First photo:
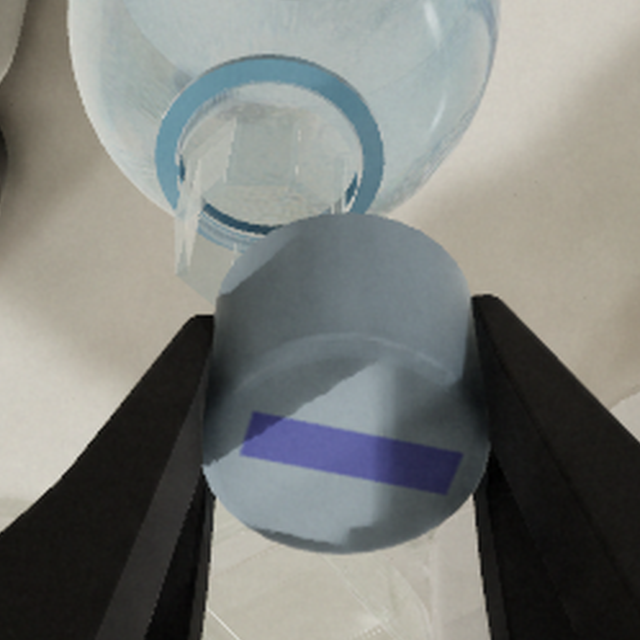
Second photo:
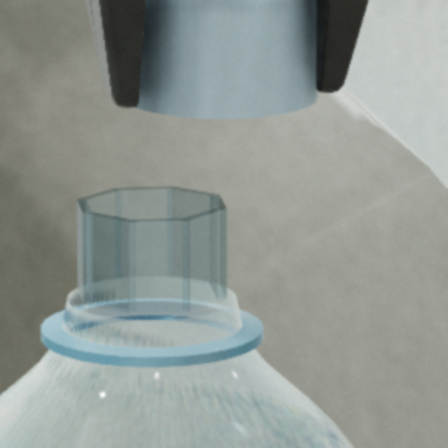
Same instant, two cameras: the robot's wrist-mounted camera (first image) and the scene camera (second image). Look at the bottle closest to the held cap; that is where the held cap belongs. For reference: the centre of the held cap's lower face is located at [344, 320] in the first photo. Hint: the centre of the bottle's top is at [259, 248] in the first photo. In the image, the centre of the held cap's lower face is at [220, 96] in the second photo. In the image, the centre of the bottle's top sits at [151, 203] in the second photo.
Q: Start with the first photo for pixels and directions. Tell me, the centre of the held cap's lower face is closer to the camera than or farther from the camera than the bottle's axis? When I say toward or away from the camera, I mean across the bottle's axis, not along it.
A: Closer

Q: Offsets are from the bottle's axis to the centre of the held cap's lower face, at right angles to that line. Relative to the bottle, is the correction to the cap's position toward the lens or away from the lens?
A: Away from the lens

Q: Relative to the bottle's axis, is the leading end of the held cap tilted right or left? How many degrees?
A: 0°

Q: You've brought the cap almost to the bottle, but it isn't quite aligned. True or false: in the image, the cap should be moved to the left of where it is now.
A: True

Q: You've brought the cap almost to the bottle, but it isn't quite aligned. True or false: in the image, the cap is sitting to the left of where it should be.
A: False

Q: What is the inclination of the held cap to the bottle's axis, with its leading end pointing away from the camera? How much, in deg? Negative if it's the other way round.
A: -1

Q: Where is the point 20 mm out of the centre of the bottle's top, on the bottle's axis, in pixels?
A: [244, 372]

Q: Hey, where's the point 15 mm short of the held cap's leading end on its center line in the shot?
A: [345, 436]

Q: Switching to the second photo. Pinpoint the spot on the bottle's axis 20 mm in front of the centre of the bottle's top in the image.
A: [150, 70]

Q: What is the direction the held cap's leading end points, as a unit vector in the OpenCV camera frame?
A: [0.01, 0.96, 0.28]

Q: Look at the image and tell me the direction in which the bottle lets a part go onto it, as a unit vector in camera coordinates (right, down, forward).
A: [0.02, 0.96, 0.26]

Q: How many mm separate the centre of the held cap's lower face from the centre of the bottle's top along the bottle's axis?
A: 15.2 mm

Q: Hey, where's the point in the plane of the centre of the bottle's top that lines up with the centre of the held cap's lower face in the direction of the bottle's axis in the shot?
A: [220, 197]

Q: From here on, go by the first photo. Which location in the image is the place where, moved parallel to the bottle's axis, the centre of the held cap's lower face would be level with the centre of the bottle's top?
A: [344, 231]
